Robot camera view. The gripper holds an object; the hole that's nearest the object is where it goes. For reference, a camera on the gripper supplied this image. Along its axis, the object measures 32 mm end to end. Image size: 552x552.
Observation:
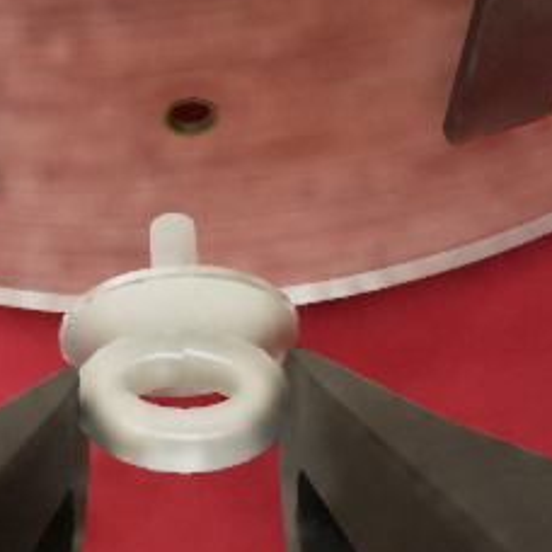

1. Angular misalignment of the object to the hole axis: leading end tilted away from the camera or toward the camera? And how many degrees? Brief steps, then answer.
Leading end at (172, 226)
30 mm back along its center line: (186, 455)
If it were straight, that would be at (180, 464)
The difference has a component of 7.6 px toward the camera
At about 2.85 px/mm, that's 7.6 / 2.85 = 2.7 mm
Its tail end leans asin(2.7 / 30) = 5° that way, so its leading end points away from the camera
So: 5° away

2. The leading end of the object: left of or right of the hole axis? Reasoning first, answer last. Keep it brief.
Leading end at (172, 226), hole at (190, 119)
Gap along the axis ≈ 19.1 mm
Pushed straight in, it lands at (168, 108)
Its miss has a component of 21.6 px left
Scale that way ≈ 7.33 px/mm
Offset = 21.6 / 7.33 = 2.9 mm
So: left
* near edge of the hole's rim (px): (190, 103)
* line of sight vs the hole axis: 50°
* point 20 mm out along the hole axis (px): (196, 242)
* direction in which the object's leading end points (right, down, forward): [-0.02, -0.82, 0.57]
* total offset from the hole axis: 3.9 mm
